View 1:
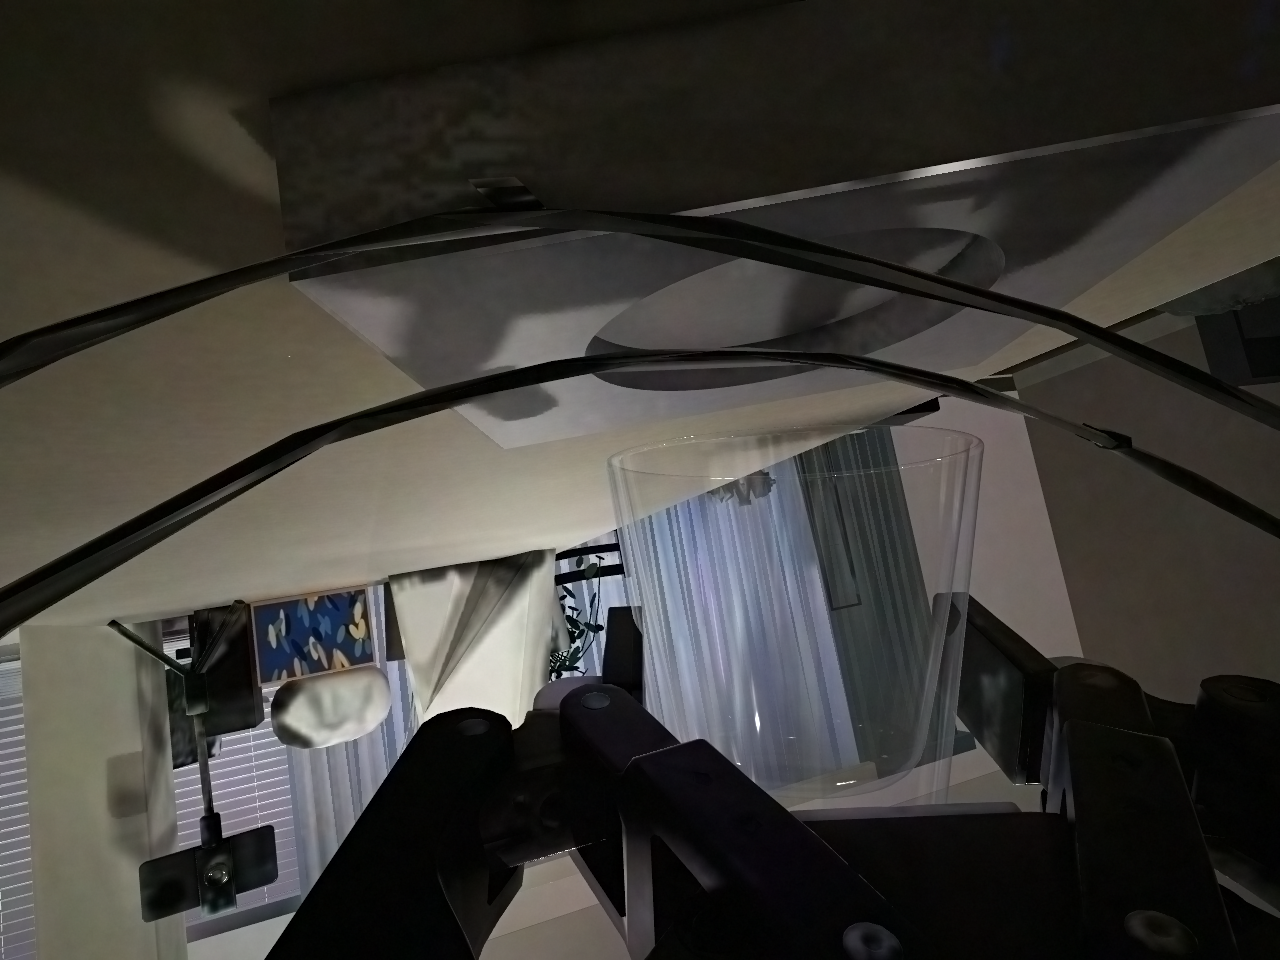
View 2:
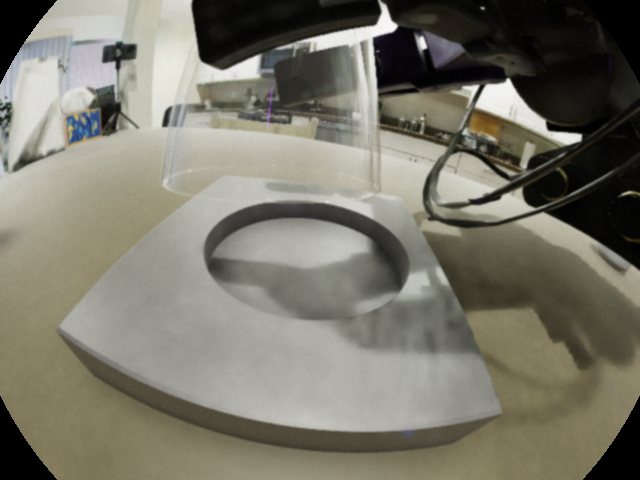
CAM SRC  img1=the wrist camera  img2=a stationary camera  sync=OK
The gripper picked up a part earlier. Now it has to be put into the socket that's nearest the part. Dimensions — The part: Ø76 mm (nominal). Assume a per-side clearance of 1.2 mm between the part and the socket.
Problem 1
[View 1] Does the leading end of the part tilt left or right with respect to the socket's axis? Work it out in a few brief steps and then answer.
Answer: Leading end at (785, 456)
50 mm back along its center line: (796, 700)
If it were straight, that would be at (834, 697)
The difference has a component of 37.4 px left
At about 5.02 px/mm, that's 37.4 / 5.02 = 7.5 mm
Its rear end leans asin(7.5 / 50) = 9° that way, so its leading end points right
So: Right
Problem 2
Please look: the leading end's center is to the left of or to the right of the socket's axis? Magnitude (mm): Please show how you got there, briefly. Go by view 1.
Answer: Leading end at (785, 456), socket at (784, 329)
Gap along the axis ≈ 22.5 mm
Pushed straight in, it lands at (764, 355)
Its miss has a component of 24.7 px left
Scale that way ≈ 5.01 px/mm
Offset = 24.7 / 5.01 = 4.9 mm
So: Left, 4.9 mm
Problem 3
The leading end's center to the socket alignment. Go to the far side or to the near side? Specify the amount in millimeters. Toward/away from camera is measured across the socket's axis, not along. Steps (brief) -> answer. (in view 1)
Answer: View 1: leading end at (785, 456), socket at (784, 329)
View 2: leading end at (271, 177), socket at (308, 240)
Let g be the gap along the axis, d the offset away from view 1's camera, and s the offset to the right in view 1
s ≈ -4.9 mm
In view 1 it looks 25.9 mm out along the axis: 0.96 g + 0.29 d + 0.01 s = 25.9
In view 2 it looks -15.6 mm across the axis (right is positive): -0.99 d + 0.15 s = -15.6
Solving: g = 22.5 mm, d = 15.0 mm
So: Near side, 15.0 mm
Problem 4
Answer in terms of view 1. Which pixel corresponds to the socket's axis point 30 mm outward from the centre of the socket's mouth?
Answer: (816, 480)
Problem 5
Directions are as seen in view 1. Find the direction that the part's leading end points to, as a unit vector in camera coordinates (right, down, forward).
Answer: [-0.03, -0.99, 0.11]
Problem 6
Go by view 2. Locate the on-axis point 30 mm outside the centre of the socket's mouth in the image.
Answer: (317, 162)
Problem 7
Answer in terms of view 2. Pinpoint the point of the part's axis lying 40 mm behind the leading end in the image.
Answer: (280, 66)
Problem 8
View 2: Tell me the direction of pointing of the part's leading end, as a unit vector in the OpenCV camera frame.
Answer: [-0.10, 0.92, 0.38]
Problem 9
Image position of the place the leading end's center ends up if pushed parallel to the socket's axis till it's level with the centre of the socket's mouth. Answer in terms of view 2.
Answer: (269, 232)
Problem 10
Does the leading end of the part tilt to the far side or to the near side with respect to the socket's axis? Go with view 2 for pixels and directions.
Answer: Near side
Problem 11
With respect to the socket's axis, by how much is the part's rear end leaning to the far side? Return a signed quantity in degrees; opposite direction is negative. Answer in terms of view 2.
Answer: 9
